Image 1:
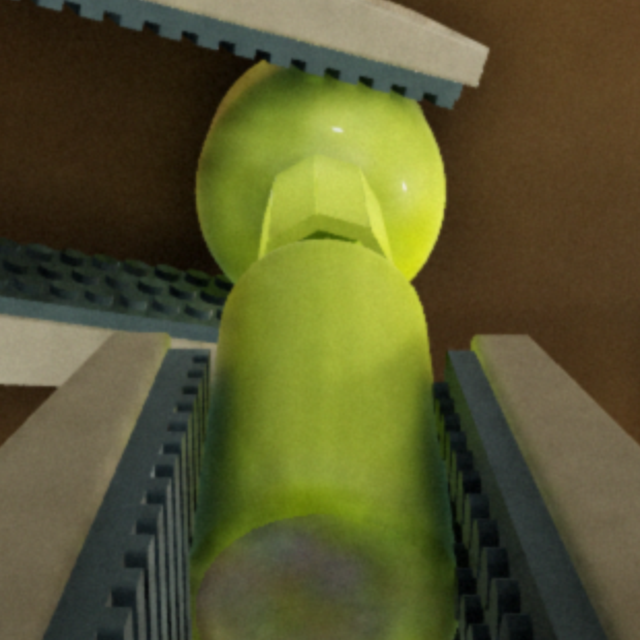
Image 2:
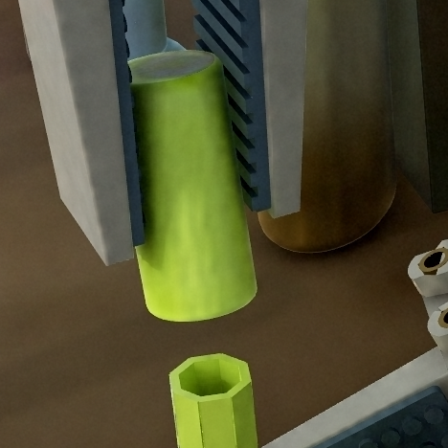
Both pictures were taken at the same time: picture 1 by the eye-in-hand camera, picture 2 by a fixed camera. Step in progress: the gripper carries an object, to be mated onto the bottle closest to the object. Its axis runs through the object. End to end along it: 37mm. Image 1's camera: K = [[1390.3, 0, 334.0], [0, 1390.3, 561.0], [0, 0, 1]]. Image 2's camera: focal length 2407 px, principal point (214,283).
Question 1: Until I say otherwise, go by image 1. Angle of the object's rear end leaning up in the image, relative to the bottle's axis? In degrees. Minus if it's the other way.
-12

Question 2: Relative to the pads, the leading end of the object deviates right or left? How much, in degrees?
0°

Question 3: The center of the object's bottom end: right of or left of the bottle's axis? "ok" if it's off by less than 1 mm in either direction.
ok

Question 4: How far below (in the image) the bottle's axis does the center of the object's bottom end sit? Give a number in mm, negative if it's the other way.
0.5

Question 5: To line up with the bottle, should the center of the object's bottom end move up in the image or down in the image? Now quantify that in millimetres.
Up, 0.5 mm

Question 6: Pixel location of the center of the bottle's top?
(325,284)

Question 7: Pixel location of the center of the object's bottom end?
(323,330)

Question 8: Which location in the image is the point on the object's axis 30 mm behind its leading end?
(321,551)

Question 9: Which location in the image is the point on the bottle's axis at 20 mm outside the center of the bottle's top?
(329,346)

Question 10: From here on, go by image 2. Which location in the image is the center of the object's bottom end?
(202,301)

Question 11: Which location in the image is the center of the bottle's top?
(210,377)

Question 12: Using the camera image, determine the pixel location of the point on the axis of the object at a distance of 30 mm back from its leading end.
(169,110)

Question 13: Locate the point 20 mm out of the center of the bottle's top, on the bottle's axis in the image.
(197,267)

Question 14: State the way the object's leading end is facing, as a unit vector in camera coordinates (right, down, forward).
[0.16, 0.92, 0.36]

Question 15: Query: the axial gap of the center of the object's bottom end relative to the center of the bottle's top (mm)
13.5 mm

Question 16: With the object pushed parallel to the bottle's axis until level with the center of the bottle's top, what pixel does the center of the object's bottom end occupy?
(211,374)

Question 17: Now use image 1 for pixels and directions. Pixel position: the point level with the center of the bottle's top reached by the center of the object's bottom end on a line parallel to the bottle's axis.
(320,290)

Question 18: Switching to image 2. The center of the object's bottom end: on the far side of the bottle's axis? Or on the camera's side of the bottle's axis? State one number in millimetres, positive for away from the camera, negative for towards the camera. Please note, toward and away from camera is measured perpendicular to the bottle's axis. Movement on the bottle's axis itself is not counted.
0.6

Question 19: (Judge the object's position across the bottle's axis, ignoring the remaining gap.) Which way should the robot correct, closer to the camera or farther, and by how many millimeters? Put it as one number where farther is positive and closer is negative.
-0.6 mm
